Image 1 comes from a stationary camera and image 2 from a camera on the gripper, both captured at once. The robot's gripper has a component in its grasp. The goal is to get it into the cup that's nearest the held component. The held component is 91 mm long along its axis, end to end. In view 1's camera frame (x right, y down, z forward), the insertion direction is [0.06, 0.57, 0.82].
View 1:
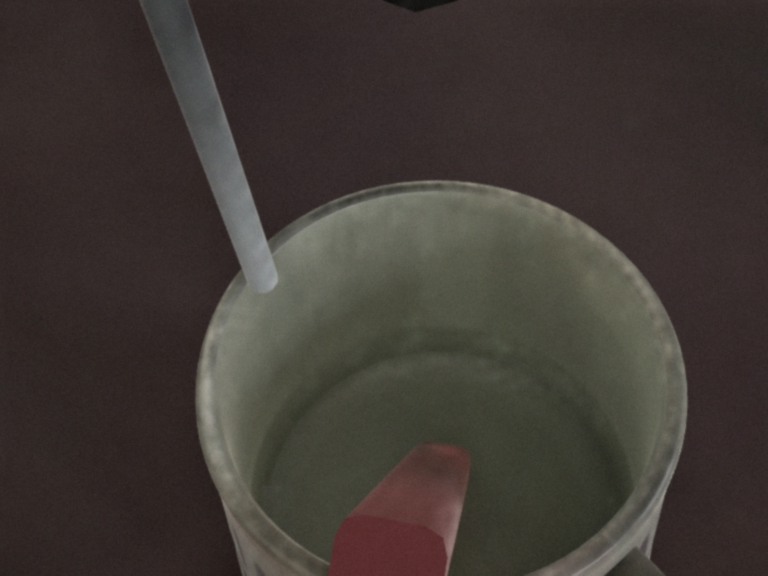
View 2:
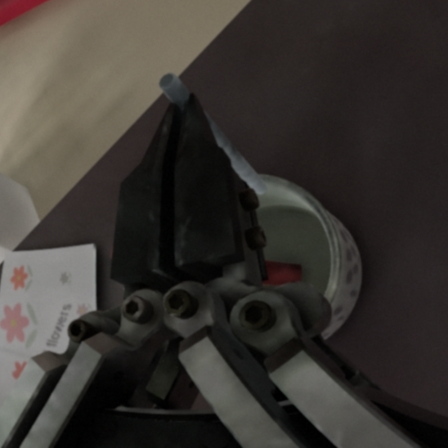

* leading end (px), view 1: (263, 282)
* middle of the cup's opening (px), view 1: (437, 360)
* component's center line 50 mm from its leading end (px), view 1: (201, 106)
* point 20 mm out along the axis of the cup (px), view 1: (436, 304)
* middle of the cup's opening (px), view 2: (236, 264)
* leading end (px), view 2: (261, 188)
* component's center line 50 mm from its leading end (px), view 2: (221, 144)
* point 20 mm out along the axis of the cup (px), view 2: (220, 258)
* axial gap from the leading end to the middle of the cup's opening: 4.4 mm
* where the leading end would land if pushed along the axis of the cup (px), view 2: (264, 191)
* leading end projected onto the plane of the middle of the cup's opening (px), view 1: (267, 294)
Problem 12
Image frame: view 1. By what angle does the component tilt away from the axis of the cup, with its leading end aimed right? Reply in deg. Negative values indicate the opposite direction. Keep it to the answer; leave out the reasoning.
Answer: 1.7
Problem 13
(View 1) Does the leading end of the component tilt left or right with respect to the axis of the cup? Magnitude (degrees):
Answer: right, 1.7 degrees
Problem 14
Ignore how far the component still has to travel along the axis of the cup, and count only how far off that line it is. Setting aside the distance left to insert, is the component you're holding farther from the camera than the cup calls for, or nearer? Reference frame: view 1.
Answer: Farther
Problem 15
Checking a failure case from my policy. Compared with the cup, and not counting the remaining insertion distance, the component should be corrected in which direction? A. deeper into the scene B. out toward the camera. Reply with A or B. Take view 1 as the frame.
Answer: B
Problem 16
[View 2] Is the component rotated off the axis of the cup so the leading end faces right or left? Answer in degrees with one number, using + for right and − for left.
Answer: 0.6
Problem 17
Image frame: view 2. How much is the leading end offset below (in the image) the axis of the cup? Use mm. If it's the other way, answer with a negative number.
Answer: -36.4
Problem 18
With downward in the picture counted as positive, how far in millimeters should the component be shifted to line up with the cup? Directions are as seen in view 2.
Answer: +36.4 mm
